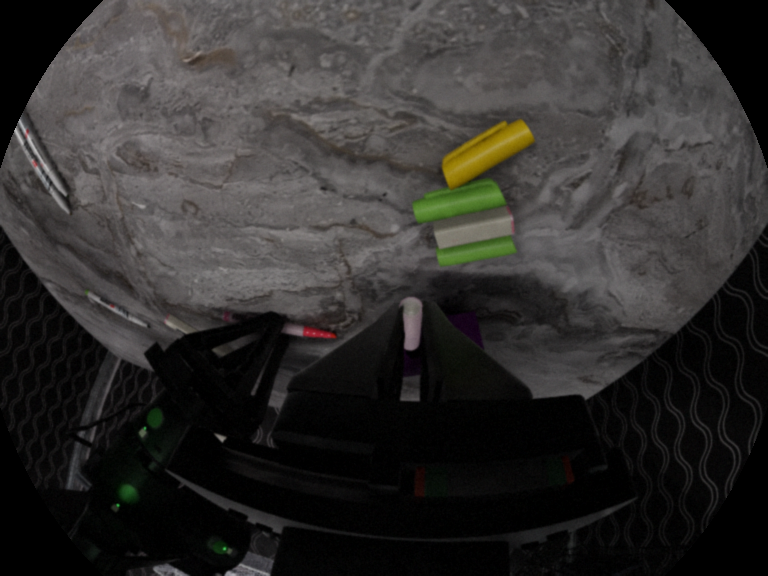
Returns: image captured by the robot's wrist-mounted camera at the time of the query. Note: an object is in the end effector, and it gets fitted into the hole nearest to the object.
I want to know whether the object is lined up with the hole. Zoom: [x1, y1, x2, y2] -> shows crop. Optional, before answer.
[350, 290, 450, 390]
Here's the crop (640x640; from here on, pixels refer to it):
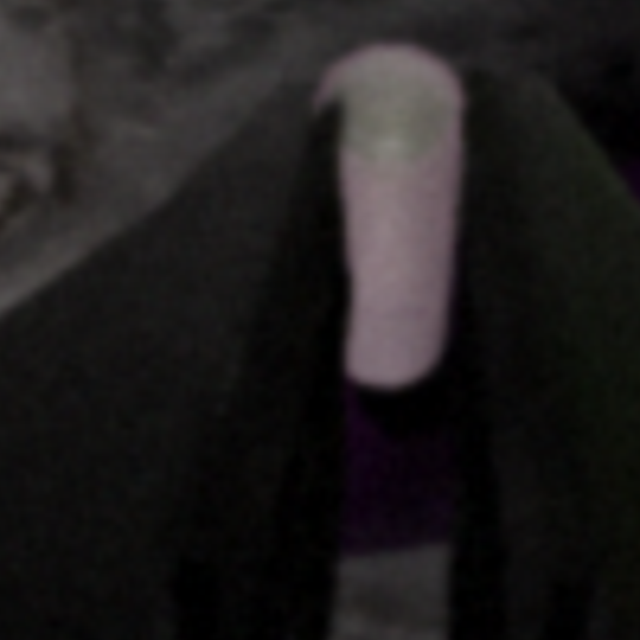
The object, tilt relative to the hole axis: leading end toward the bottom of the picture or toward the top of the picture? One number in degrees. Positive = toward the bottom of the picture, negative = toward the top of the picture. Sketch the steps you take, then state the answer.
Leading end at (386, 332)
30 mm back along its center line: (389, 180)
If it were straight, that would be at (391, 229)
The difference has a component of 50.3 px toward the top of the picture
At about 13.13 px/mm, that's 50.3 / 13.13 = 3.8 mm
Its tail end leans asin(3.8 / 30) = 7° that way, so its leading end points toward the bottom of the picture
Answer: 7
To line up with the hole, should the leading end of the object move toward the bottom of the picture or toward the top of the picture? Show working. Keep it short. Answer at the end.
Leading end at (386, 332), hole at (411, 378)
Gap along the axis ≈ 8.5 mm
Pushed straight in, it lands at (385, 355)
Its miss has a component of 24.5 px toward the top of the picture
Scale that way ≈ 10.52 px/mm
Offset = 24.5 / 10.52 = 2.3 mm
Answer: Down
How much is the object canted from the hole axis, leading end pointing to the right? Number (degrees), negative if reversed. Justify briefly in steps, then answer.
Leading end at (386, 332)
30 mm back along its center line: (389, 180)
If it were straight, that would be at (391, 229)
The difference has a component of 0.7 px to the left
At about 13.85 px/mm, that's 0.7 / 13.85 = 0.1 mm
Its tail end leans asin(0.1 / 30) = 0° that way
Answer: 0
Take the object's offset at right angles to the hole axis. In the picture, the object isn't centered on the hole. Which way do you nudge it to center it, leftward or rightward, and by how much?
Rightward, 2.4 mm
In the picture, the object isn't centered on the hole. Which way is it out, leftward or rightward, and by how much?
Leftward, 2.4 mm
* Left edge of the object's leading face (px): (327, 334)
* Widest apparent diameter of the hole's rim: 120 px
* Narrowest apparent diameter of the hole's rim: 116 px
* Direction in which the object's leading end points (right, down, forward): [0.08, 0.54, 0.84]
